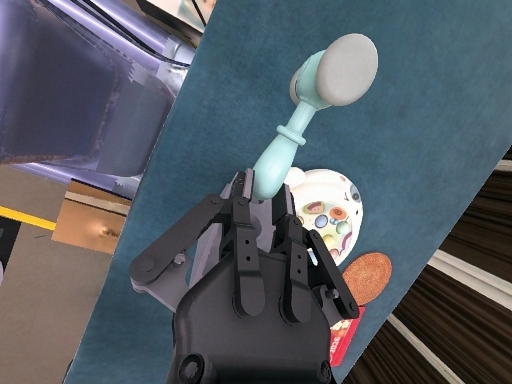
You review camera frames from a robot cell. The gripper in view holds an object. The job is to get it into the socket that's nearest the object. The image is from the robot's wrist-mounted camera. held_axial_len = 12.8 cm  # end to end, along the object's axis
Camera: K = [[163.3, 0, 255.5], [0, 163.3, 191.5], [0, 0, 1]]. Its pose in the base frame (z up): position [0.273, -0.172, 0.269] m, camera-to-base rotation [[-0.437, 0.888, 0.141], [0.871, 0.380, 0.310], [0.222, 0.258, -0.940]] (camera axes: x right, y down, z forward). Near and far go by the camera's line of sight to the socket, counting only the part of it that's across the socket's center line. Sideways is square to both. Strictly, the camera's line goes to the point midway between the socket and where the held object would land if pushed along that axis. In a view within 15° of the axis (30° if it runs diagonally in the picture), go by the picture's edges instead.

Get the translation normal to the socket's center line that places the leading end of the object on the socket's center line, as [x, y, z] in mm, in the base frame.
[4.9, 10.0, 7.4]

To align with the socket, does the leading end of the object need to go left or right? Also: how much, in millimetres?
right, 13.0 mm

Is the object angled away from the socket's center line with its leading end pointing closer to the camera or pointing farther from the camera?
closer

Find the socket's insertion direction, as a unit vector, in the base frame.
[0.83, 0.00, -0.55]

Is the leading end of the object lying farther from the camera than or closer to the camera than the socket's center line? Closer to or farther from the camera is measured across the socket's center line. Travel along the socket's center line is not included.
farther

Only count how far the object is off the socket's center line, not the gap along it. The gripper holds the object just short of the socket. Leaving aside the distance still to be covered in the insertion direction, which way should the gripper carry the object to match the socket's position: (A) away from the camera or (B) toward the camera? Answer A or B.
B

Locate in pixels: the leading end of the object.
[255, 197]

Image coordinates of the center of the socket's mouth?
[247, 224]

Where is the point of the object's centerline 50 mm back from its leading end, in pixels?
[281, 152]

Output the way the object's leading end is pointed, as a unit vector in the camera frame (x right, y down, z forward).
[-0.47, 0.81, 0.36]

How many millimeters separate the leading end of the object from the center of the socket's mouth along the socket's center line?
34.0 mm

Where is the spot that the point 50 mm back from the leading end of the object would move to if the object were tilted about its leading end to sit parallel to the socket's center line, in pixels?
[285, 161]

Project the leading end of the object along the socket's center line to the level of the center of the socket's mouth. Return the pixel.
[240, 214]
